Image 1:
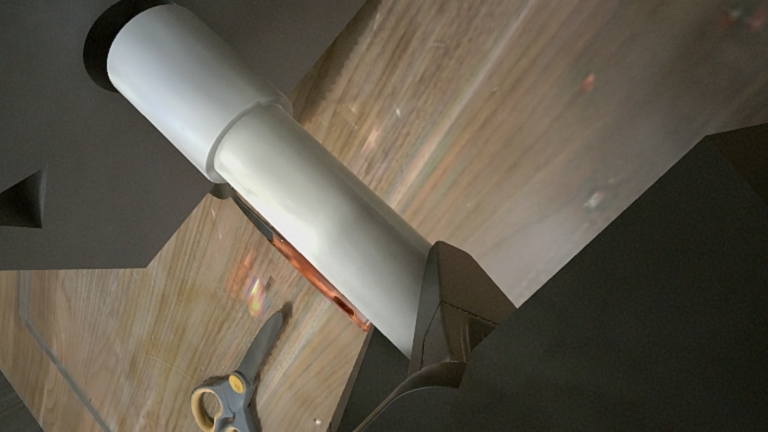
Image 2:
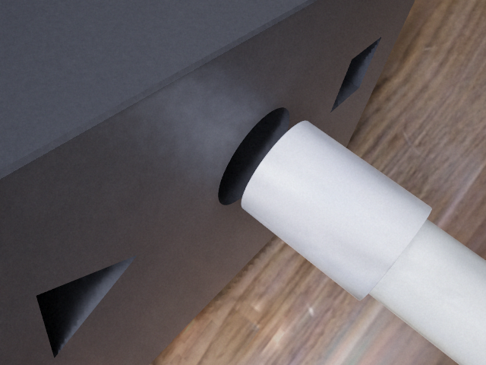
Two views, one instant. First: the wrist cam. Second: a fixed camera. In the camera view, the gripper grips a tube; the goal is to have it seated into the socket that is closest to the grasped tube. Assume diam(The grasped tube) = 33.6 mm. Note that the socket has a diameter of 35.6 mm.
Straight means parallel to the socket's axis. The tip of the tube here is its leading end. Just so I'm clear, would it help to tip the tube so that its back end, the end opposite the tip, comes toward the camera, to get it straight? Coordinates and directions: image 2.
Yes
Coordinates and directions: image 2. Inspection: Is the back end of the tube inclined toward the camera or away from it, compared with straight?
The back end is inclined 3° away from the camera.
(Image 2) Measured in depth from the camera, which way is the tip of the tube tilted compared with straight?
Toward the camera
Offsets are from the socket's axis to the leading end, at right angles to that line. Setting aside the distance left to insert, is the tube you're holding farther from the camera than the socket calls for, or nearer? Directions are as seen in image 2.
Farther
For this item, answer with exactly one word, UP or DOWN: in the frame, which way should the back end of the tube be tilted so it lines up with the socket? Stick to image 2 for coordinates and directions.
UP
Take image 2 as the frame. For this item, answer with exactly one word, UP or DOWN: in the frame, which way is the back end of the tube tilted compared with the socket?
DOWN
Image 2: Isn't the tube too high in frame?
Yes
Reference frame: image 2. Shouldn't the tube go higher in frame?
No
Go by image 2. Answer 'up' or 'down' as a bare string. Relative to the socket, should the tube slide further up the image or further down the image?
down
